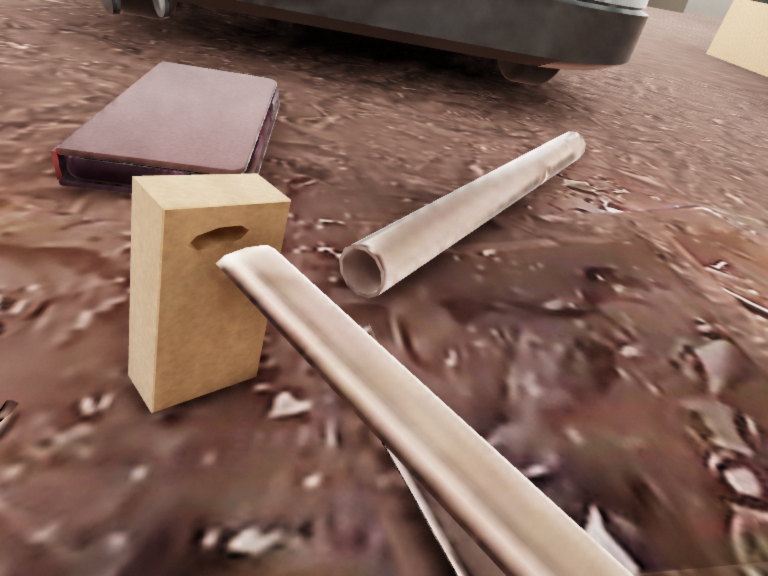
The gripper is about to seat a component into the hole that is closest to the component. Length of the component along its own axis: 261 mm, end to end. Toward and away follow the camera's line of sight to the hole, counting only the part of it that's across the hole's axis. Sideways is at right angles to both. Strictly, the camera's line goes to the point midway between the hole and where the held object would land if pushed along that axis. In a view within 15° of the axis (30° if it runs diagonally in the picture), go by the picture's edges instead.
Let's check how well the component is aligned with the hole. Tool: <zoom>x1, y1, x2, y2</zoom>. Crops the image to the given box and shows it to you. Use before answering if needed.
<zoom>120, 120, 370, 370</zoom>
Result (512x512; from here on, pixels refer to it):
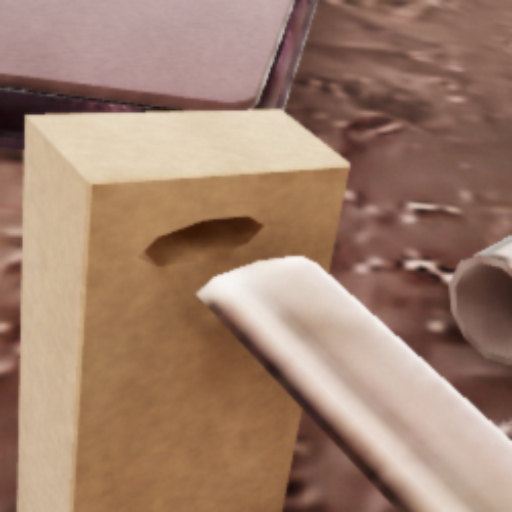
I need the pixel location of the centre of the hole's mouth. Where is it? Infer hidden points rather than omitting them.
(203, 240)
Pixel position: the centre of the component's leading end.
(258, 277)
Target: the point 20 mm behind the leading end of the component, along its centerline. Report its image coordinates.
(363, 381)
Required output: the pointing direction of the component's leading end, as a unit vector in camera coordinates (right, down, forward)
[-0.65, -0.53, 0.54]
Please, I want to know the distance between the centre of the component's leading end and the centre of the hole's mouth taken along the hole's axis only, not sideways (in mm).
10
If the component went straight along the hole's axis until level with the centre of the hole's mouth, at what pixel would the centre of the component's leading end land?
(211, 231)
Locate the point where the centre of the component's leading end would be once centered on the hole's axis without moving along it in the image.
(250, 287)
